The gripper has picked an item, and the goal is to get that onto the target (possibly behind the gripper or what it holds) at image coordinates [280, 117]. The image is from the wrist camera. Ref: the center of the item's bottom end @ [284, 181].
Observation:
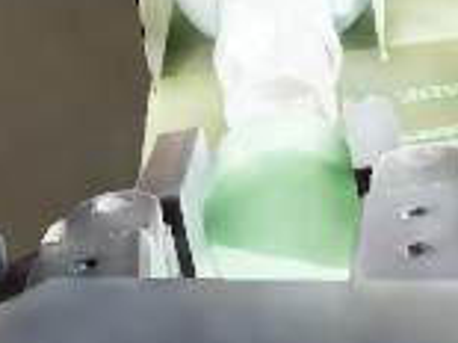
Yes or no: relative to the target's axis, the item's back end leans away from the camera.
No

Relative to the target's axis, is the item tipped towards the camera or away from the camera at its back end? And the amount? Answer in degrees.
Towards, 18°

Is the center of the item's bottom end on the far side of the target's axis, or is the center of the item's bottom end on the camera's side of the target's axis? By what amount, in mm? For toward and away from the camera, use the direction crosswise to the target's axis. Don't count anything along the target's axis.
Far side, 0.1 mm

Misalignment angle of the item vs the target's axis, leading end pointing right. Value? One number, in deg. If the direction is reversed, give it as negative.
1

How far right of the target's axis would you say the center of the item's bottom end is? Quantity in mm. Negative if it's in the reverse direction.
-0.1

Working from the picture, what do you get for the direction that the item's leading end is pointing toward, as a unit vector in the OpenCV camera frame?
[0.00, -0.17, 0.99]

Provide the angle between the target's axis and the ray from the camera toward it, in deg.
33°

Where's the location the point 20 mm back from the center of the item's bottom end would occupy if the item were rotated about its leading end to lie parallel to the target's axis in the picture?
[288, 262]
